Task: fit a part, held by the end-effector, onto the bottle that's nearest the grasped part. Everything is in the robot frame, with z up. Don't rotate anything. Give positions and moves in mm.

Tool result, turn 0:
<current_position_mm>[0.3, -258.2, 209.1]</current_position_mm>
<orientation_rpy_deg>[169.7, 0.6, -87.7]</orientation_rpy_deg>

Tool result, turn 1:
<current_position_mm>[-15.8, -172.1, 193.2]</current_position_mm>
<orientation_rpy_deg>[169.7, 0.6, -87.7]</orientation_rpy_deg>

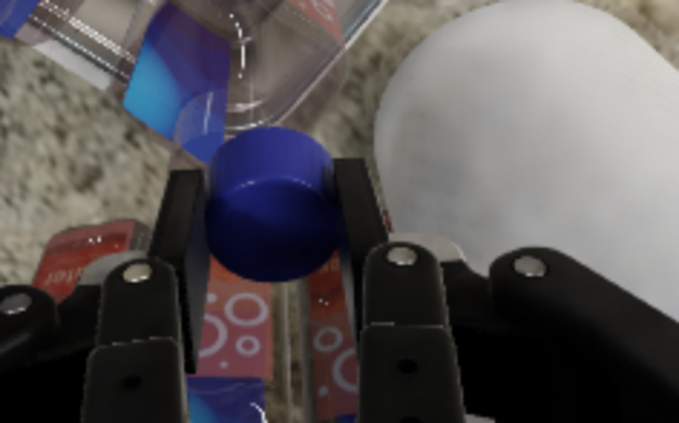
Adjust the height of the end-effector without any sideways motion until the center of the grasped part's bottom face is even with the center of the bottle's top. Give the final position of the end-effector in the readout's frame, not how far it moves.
[-15.8, -172.1, 187.3]
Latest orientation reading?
[169.7, 0.6, -87.7]
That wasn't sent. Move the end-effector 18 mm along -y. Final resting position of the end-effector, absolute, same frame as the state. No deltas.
[-15.8, -190.1, 193.2]
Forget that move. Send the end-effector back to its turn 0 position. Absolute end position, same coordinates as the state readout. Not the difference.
[0.3, -258.2, 209.1]
